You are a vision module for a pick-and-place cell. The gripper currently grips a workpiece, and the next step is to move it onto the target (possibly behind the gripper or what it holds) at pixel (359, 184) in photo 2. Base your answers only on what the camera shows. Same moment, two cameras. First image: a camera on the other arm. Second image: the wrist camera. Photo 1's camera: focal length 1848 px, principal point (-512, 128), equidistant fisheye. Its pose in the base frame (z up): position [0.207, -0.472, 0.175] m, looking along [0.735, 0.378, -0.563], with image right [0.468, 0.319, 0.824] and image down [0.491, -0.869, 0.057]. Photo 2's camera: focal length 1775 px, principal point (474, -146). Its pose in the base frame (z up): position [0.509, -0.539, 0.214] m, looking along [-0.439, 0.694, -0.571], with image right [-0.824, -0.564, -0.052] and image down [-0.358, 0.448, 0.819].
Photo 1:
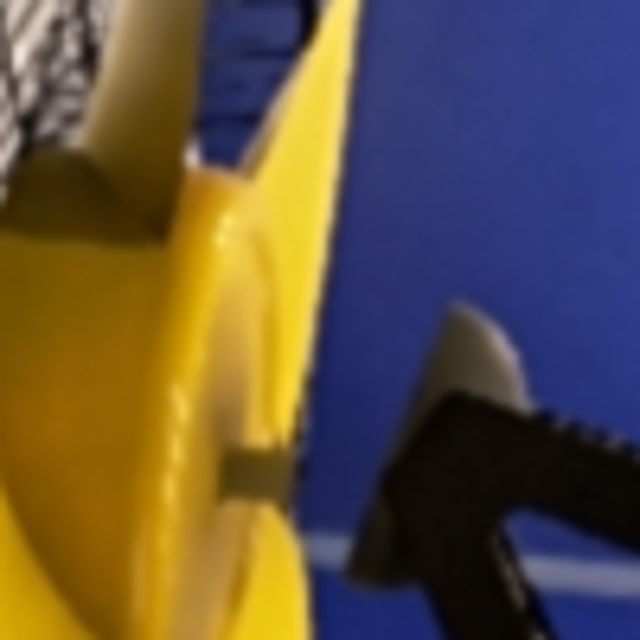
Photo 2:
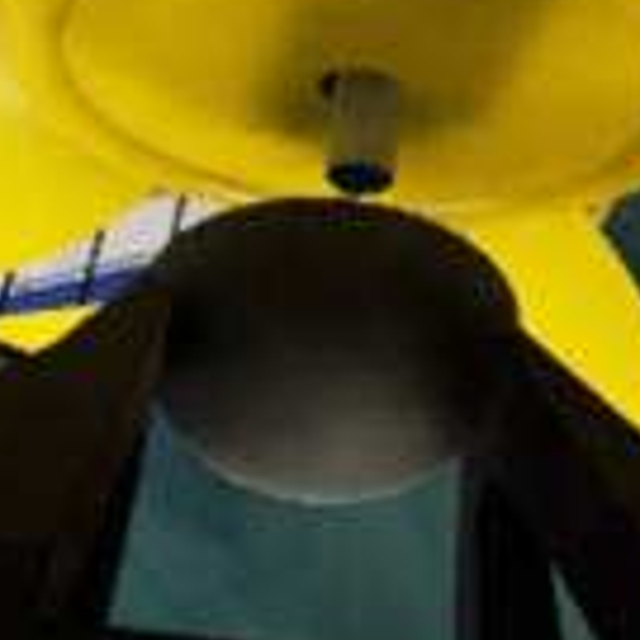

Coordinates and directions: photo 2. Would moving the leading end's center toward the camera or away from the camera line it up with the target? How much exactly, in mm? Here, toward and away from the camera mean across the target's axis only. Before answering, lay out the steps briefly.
Photo 2: leading end at (330, 319), target at (359, 184)
Photo 1: leading end at (398, 442), target at (301, 480)
Let g be the gap along the axis, d the offset away from photo 2's camera, and s the offset to the right in photo 2
s ≈ -1.6 mm
In photo 2 it looks 13.1 mm out along the axis: 0.91 g + 0.41 d = 13.1
In photo 1 it looks -6.0 mm across the axis (down is positive): -0.98 d + 0.18 s = -6.0
Solving: g = 11.8 mm, d = 5.8 mm
Answer: toward, 5.8 mm
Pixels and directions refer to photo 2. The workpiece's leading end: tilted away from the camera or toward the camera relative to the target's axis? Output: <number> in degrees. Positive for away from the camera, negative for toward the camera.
16
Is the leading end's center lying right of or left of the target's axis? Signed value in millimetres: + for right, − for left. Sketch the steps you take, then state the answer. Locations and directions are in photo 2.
Leading end at (330, 319), target at (359, 184)
Gap along the axis ≈ 11.8 mm
Pushed straight on, it lands at (341, 206)
Its miss has a component of 15.8 px left
Scale that way ≈ 10.07 px/mm
Offset = 15.8 / 10.07 = 1.6 mm
Answer: -1.6
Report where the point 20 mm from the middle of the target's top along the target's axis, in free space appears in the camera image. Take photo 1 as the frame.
(455, 497)
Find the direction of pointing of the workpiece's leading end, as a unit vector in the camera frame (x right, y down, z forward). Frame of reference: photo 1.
[-0.78, -0.32, 0.53]
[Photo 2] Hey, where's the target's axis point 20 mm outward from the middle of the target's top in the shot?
(340, 384)
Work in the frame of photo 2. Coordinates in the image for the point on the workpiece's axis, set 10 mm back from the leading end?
(320, 409)
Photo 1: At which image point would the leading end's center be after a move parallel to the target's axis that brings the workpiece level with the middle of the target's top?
(308, 432)
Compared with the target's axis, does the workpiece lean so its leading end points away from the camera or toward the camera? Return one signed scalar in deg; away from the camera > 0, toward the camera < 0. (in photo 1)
-3
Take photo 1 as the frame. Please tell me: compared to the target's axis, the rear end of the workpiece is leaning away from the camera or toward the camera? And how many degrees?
away, 3°
